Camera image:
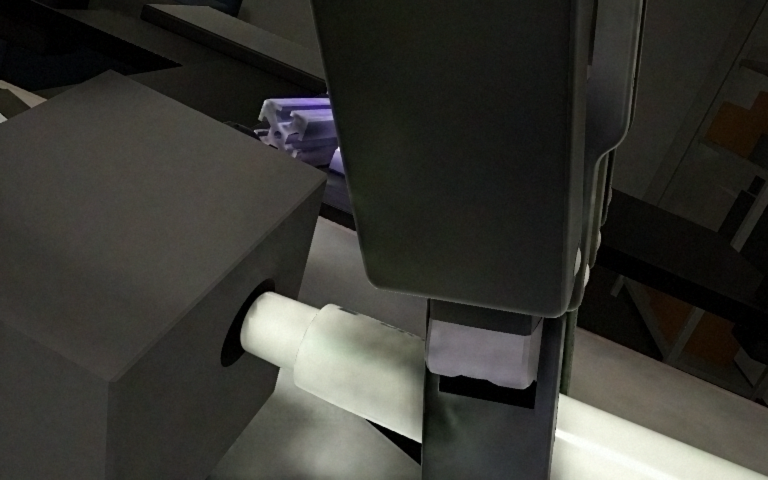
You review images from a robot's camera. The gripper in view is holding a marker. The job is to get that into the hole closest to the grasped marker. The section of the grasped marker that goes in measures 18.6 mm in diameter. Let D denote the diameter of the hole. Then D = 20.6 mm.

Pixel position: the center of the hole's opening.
[248, 322]
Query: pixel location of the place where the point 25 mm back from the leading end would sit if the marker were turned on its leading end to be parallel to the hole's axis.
[361, 375]
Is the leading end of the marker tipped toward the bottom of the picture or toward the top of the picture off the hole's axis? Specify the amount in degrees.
5 degrees down
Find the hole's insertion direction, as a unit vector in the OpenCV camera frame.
[-0.88, -0.43, 0.18]
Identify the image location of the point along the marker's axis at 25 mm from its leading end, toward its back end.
[363, 365]
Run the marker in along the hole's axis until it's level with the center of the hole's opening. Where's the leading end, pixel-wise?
[250, 316]
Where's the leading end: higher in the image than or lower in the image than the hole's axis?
higher
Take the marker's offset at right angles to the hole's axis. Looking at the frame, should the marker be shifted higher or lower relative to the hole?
Lower
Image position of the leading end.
[255, 319]
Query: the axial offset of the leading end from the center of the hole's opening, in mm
1
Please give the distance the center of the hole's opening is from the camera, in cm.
16.4 cm
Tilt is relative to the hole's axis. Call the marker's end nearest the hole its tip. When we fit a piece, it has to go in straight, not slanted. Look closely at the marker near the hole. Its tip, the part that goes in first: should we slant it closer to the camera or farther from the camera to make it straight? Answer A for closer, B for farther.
A
